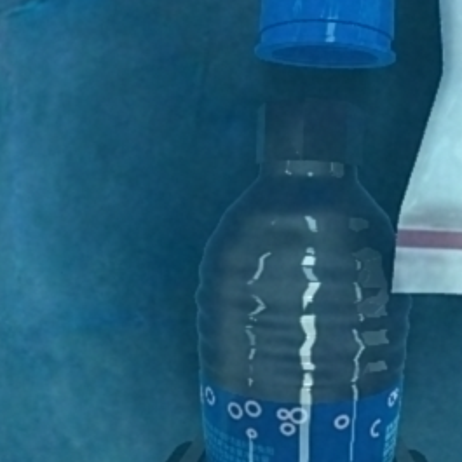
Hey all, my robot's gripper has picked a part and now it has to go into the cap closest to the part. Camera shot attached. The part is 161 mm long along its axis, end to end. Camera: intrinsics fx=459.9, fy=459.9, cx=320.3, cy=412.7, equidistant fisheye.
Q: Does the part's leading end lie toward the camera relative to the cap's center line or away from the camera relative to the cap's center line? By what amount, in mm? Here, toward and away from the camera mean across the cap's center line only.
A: Unclear from this view: somewhere between 2.0 mm away and 12.0 mm away. A closer look or another angle would help.
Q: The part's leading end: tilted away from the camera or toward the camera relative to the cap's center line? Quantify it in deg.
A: Away, 7°
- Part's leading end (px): (310, 108)
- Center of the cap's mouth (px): (324, 56)
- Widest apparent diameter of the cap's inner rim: 107 px
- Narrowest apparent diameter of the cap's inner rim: 19 px
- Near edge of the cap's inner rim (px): (326, 45)
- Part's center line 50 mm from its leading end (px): (303, 300)
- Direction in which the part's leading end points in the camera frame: [0.04, -0.90, -0.44]
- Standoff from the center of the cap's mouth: 13.2 mm
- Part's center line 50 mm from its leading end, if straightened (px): (302, 294)
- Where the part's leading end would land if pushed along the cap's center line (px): (313, 59)
